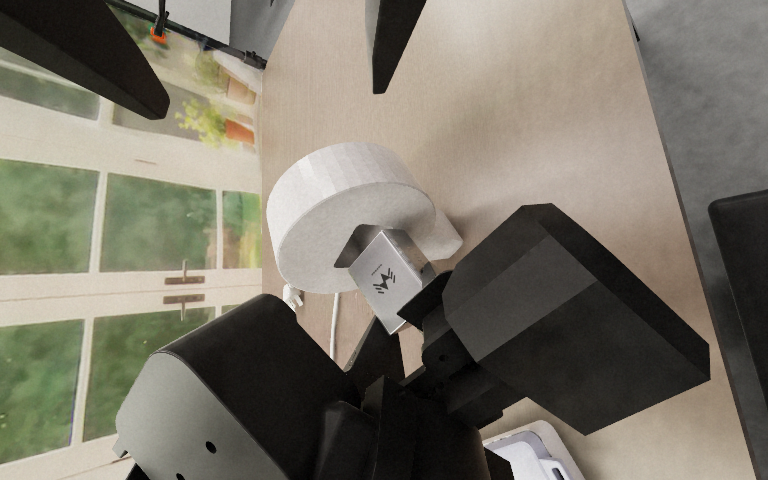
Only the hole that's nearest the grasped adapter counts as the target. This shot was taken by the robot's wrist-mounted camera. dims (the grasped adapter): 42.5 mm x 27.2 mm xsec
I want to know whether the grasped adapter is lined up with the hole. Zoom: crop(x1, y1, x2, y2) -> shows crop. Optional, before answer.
crop(290, 170, 450, 330)
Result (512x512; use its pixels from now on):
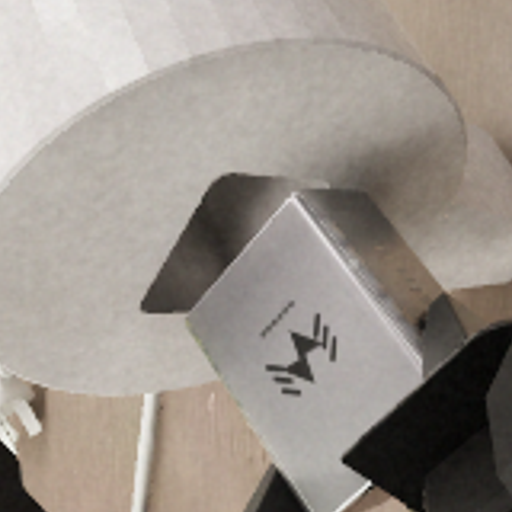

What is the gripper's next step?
Tilt the grasped adapter's tail end 10.0° left and 9.7° towards the camera, pivoting on its leading end. Roll it 11.9° counterclockwise, as seen from its tail end. Move the grasped adapter 7 mm left and 2 mm towards the camera. Then guide it straight in.

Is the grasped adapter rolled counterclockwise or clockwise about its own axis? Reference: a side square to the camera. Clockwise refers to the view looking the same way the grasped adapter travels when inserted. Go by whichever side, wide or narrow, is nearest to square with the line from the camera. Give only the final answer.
Counterclockwise
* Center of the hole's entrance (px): [232, 249]
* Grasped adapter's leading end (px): [274, 255]
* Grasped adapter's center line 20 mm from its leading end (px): [327, 329]
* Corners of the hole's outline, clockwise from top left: [217, 171], [336, 181], [245, 311], [133, 313]
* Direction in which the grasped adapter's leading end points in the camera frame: [-0.55, -0.74, 0.39]
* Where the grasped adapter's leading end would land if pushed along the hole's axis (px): [266, 238]
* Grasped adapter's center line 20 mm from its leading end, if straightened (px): [309, 331]
